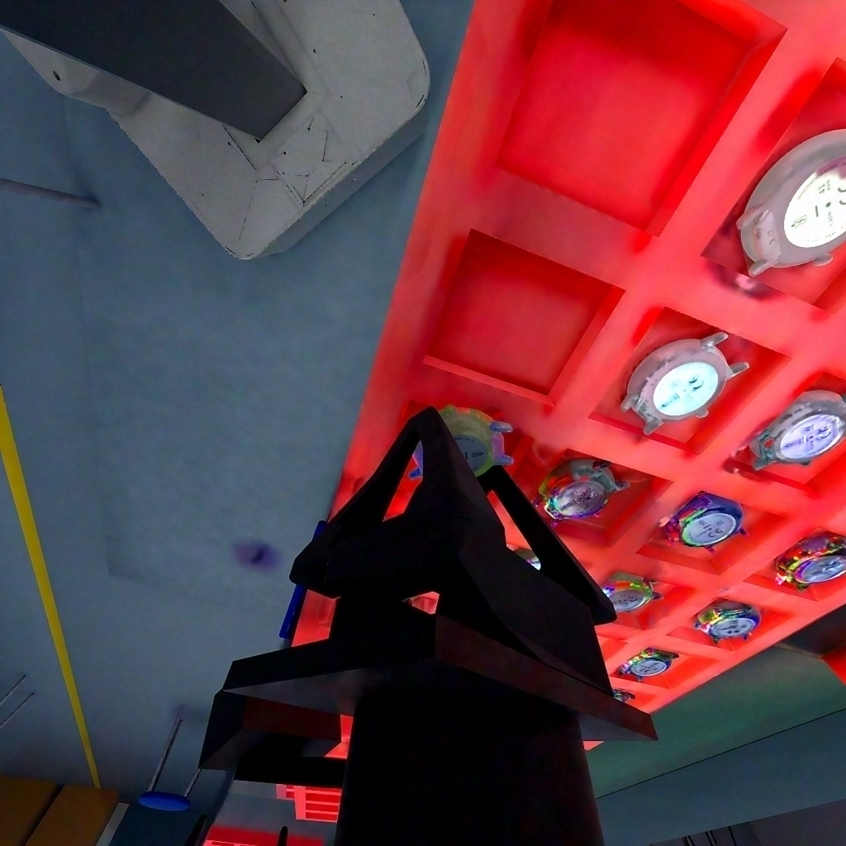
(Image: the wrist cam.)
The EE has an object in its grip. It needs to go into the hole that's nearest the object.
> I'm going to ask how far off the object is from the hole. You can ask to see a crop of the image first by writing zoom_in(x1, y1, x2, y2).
zoom_in(250, 160, 620, 530)
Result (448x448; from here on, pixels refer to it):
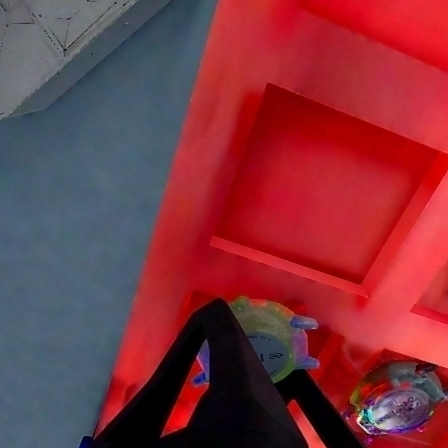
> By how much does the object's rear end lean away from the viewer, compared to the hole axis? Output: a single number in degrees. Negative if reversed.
+8.4
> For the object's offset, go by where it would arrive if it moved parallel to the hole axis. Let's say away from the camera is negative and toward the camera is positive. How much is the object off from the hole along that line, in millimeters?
+22.0 mm
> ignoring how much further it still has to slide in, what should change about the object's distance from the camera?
make it farther
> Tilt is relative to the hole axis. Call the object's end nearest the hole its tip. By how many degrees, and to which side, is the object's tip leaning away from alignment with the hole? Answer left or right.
2.3 degrees, left
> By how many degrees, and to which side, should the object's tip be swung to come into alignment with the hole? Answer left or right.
2.3 degrees, right
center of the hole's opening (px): (245, 366)
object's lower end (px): (248, 339)
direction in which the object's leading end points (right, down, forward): [-0.03, -0.64, 0.77]
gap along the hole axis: 11.3 mm
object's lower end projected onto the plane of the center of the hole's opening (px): (247, 324)
